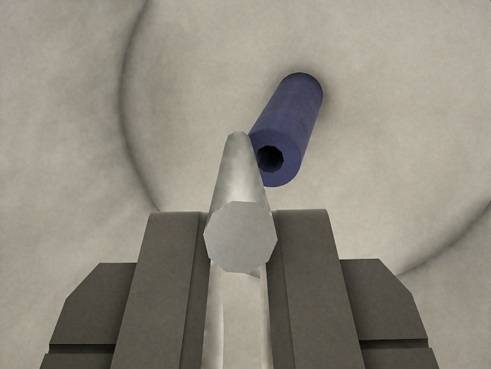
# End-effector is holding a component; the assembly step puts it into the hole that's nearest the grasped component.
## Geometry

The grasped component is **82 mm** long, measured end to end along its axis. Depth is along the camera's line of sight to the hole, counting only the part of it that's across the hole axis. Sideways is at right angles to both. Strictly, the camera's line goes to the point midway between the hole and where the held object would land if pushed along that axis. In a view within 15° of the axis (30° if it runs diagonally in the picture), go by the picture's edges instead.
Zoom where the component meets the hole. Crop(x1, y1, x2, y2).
crop(130, 70, 320, 260)
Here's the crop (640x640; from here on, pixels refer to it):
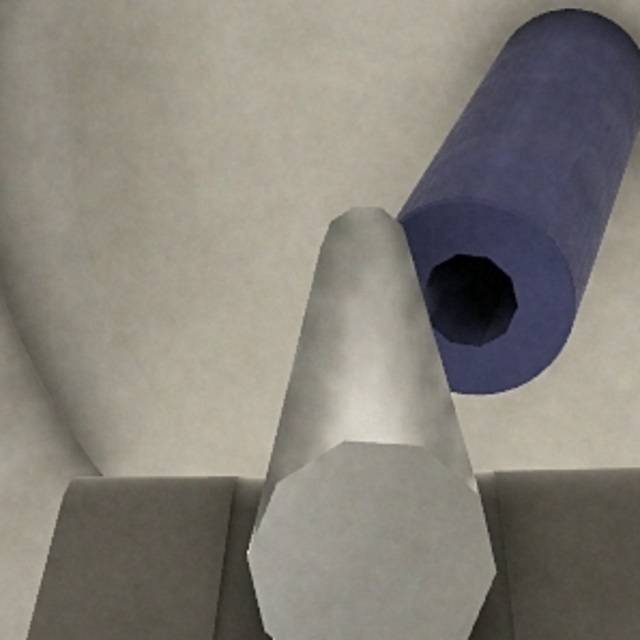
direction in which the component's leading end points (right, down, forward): [-0.02, -0.16, 0.99]
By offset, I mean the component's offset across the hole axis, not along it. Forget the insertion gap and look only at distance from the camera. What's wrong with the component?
Too close to the camera.
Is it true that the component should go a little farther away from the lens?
Yes
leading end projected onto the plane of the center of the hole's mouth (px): [375, 234]
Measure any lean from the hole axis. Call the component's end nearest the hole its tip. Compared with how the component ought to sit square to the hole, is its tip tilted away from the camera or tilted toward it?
Away from the camera
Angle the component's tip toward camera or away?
toward
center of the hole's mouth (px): [469, 300]
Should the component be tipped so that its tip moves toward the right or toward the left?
Its tip should move toward the right.
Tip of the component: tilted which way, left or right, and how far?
4° to the left
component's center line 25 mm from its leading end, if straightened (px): [259, 415]
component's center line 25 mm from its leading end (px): [366, 292]
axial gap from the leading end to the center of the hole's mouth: 3.0 mm
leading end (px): [364, 250]
